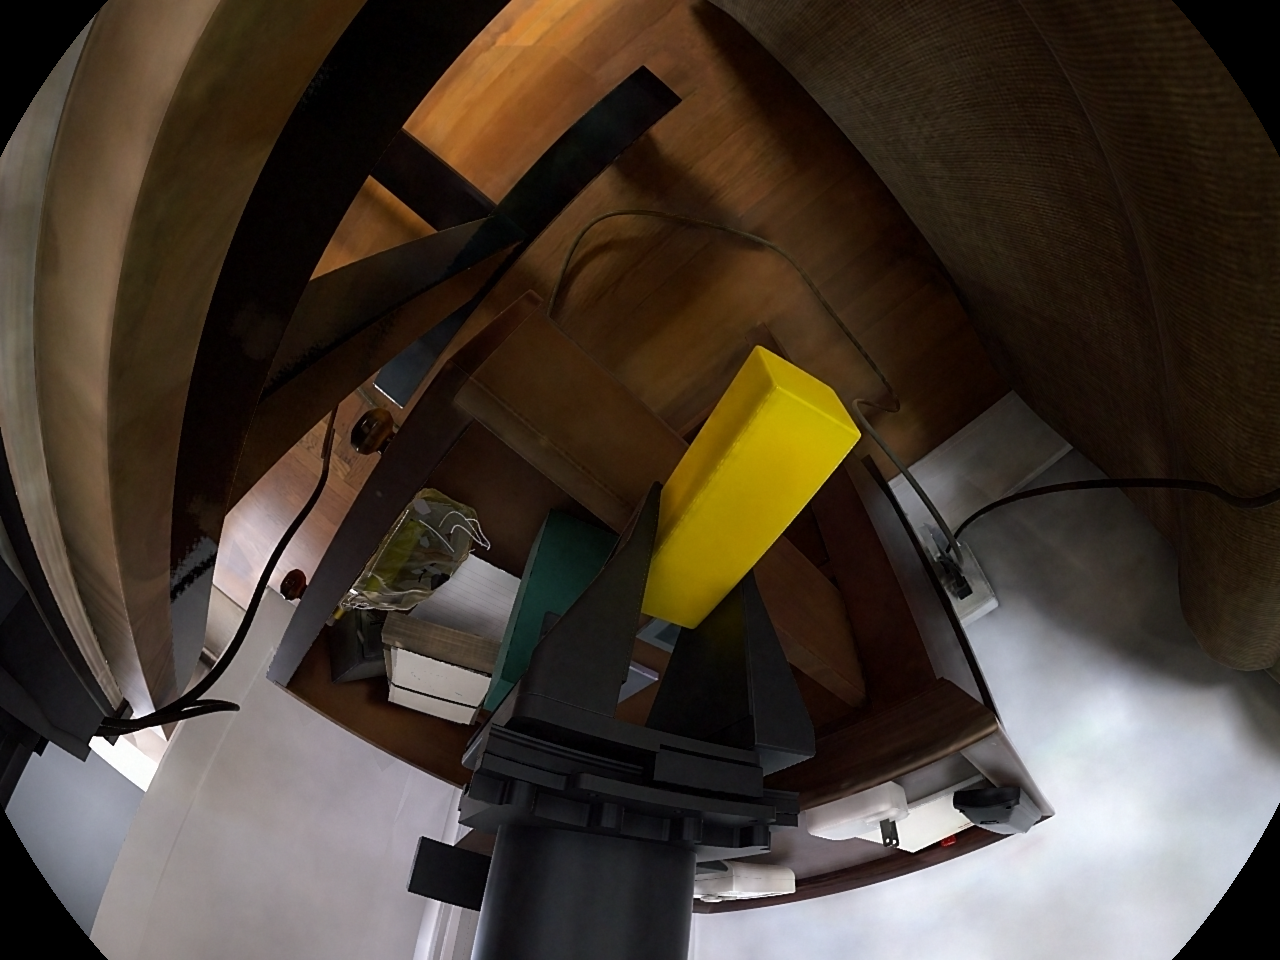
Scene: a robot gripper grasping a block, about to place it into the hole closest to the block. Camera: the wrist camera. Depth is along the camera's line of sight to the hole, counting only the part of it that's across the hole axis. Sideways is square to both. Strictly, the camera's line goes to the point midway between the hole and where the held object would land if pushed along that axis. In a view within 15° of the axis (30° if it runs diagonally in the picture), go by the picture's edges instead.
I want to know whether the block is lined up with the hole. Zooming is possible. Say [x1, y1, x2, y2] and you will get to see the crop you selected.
[310, 230, 980, 900]
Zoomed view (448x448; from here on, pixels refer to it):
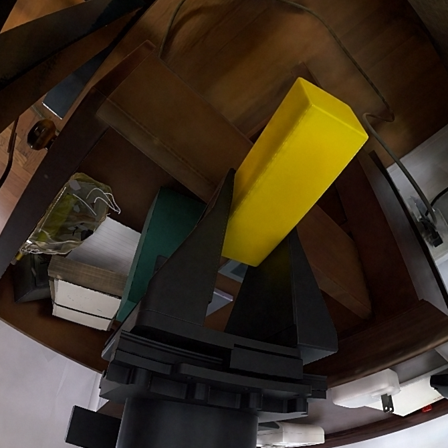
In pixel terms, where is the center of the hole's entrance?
[174, 279]
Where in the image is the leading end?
[232, 238]
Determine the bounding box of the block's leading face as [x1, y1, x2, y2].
[205, 210, 257, 268]
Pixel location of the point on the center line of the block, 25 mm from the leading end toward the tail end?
[259, 206]
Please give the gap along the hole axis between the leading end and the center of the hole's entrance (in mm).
74
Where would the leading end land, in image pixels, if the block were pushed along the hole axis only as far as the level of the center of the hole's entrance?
[178, 304]
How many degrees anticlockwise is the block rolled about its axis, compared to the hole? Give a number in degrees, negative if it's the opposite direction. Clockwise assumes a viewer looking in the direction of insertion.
1
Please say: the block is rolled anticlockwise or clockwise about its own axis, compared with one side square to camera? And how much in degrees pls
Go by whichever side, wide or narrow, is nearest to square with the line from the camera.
27° anticlockwise
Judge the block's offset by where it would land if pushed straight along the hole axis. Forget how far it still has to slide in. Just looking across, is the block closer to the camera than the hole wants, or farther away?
closer
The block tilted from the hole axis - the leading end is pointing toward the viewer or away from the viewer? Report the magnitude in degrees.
1° away
